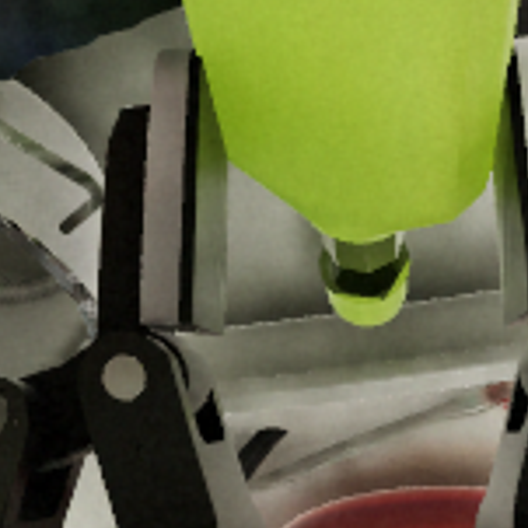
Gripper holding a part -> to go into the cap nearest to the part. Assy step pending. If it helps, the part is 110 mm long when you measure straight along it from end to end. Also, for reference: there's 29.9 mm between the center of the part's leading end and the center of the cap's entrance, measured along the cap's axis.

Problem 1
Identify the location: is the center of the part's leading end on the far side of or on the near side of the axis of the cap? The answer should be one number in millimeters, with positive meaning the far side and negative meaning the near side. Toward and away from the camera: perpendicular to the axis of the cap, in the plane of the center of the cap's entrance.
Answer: -8.7
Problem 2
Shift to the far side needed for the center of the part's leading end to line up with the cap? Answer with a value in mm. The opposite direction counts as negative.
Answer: 8.7
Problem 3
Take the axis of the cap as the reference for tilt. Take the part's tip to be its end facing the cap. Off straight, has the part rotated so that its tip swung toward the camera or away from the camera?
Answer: Toward the camera
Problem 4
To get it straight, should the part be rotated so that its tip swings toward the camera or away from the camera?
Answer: Away from the camera
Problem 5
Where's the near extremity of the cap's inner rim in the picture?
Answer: (368, 296)
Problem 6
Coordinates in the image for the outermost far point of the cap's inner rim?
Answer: (360, 229)
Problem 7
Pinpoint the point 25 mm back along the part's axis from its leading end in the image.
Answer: (357, 153)
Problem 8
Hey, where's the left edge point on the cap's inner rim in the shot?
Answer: (327, 266)
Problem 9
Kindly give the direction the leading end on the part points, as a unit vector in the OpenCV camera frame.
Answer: [0.01, 0.62, 0.79]
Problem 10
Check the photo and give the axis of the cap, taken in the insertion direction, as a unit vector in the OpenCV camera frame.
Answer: [0.01, 0.53, 0.85]
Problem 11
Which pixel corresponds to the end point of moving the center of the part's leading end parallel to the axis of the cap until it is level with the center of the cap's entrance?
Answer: (370, 299)
